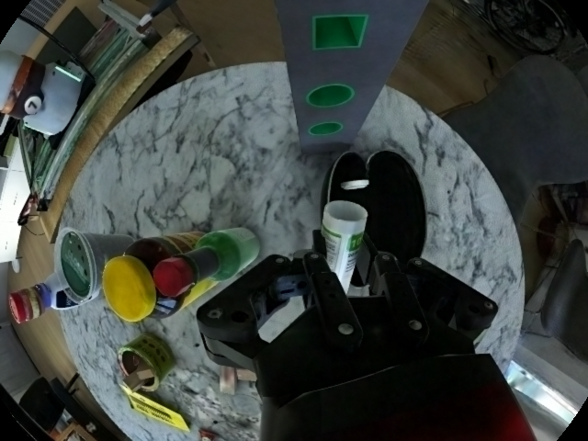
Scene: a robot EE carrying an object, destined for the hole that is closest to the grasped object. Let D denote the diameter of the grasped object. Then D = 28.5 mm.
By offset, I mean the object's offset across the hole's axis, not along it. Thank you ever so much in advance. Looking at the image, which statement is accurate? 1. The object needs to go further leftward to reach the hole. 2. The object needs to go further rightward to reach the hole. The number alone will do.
2
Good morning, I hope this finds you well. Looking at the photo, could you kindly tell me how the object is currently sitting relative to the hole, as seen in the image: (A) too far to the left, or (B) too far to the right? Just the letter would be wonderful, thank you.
A
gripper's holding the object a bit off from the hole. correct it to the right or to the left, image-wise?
to the right
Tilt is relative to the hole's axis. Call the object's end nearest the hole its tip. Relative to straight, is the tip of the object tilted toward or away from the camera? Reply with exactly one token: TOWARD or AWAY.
TOWARD
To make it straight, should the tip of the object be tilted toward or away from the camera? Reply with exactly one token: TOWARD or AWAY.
AWAY
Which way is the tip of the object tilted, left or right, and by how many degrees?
Right, 16 degrees
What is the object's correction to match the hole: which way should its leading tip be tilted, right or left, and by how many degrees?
Left, 16 degrees
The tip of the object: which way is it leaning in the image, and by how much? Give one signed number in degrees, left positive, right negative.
-16°
